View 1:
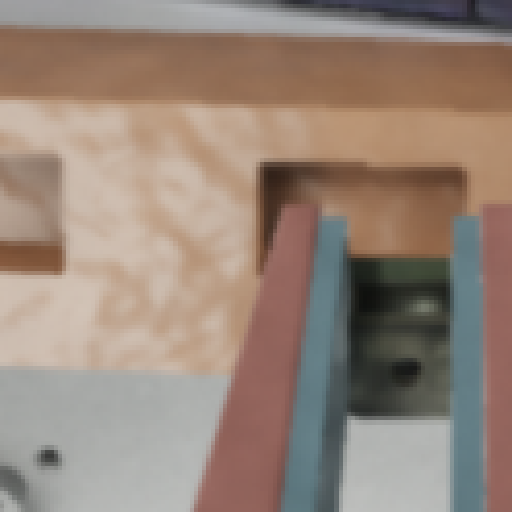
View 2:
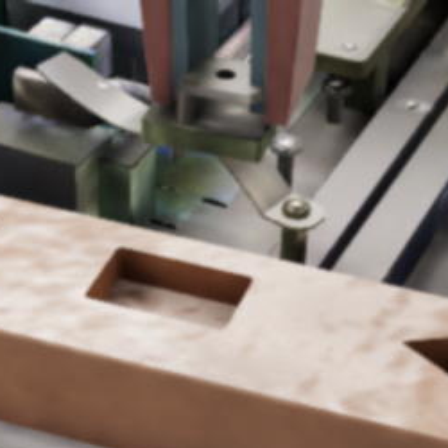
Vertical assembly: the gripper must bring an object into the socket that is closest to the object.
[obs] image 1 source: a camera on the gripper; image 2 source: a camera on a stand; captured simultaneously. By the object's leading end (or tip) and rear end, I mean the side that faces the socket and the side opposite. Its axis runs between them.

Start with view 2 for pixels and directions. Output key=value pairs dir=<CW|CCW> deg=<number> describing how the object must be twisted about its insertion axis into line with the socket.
dir=CW deg=2.9
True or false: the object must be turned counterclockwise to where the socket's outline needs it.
False
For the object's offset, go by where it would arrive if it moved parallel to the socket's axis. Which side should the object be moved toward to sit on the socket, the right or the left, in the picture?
left
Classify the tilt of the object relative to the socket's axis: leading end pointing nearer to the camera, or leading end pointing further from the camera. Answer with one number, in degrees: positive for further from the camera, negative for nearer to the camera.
-0.5
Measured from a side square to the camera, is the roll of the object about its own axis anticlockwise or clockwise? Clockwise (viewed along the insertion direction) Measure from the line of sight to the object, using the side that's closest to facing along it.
clockwise
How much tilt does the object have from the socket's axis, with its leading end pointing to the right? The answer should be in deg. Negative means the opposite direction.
0.4
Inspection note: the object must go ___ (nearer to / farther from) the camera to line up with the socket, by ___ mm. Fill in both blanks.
Nearer to, 5.8 mm
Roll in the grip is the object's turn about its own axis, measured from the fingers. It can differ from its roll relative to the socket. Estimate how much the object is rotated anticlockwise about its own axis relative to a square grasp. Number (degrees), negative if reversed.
0.7
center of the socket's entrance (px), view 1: [361, 225]
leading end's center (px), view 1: [386, 305]
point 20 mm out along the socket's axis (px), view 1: [353, 306]
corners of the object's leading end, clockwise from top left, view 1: [288, 258], [483, 257], [484, 352], [292, 353]
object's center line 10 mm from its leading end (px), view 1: [383, 355]
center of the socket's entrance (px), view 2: [169, 287]
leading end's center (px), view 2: [209, 136]
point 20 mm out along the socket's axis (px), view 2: [171, 202]
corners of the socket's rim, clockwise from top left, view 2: [118, 246], [254, 277], [224, 330], [82, 296]
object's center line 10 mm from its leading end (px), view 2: [210, 89]
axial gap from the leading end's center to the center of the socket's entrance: 31.4 mm
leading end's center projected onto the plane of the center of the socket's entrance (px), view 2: [203, 271]
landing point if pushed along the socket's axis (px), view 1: [394, 177]
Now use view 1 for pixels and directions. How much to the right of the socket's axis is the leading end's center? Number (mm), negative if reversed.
4.1
